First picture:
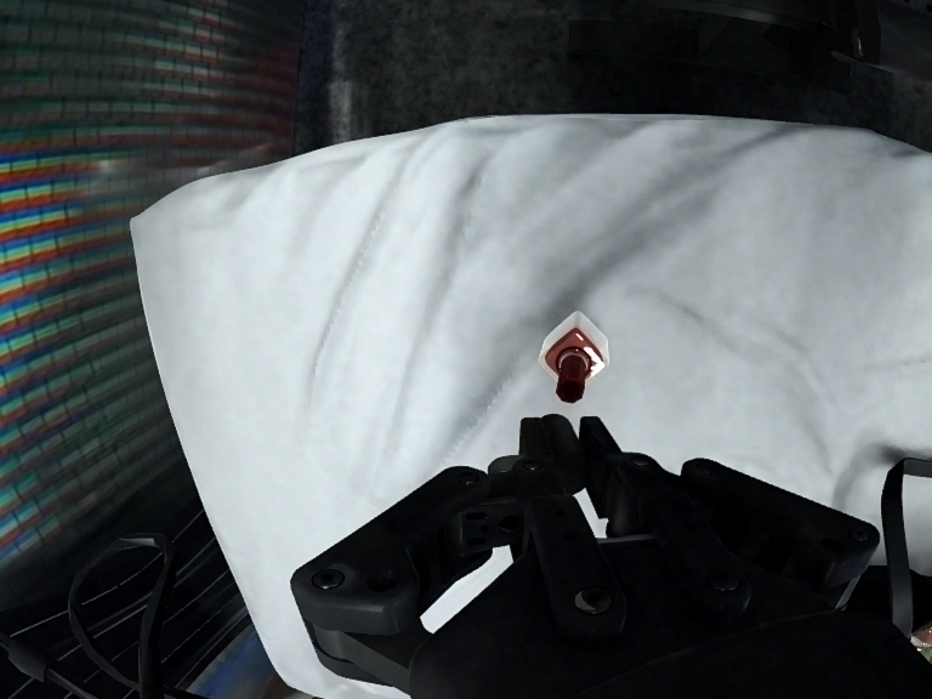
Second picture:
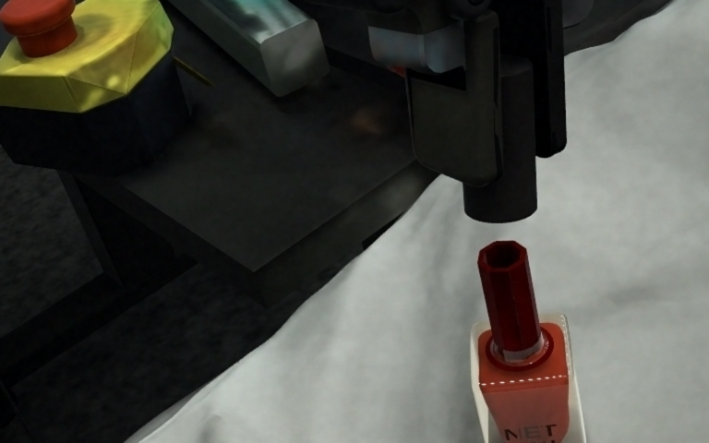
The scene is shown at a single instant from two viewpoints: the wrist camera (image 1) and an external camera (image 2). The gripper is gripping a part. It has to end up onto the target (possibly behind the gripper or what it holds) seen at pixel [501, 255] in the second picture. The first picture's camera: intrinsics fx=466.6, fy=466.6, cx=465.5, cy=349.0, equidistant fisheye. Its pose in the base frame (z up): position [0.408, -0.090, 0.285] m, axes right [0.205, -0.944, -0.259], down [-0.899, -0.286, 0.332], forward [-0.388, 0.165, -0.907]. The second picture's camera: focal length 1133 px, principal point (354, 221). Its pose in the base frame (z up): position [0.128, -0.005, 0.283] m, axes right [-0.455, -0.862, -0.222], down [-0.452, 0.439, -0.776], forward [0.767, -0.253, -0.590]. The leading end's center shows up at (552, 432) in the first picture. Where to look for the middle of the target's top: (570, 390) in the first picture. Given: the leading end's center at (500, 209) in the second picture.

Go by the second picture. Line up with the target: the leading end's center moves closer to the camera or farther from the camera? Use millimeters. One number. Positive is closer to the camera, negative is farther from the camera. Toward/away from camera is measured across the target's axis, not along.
-10.2

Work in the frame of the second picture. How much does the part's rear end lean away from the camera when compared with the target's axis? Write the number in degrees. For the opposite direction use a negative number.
14

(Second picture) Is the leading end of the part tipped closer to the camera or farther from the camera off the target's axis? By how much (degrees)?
Closer, 14°

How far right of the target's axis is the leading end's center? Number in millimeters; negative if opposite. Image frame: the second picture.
1.8

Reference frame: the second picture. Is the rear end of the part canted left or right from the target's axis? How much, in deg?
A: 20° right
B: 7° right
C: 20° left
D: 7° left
B
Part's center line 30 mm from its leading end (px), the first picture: (565, 469)
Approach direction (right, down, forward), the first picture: [0.26, -0.33, 0.91]
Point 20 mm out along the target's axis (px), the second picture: (489, 192)
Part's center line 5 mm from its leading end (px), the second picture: (499, 189)
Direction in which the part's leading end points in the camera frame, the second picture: [0.10, 0.91, 0.40]
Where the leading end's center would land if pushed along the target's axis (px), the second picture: (514, 280)
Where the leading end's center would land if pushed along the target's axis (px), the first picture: (556, 407)
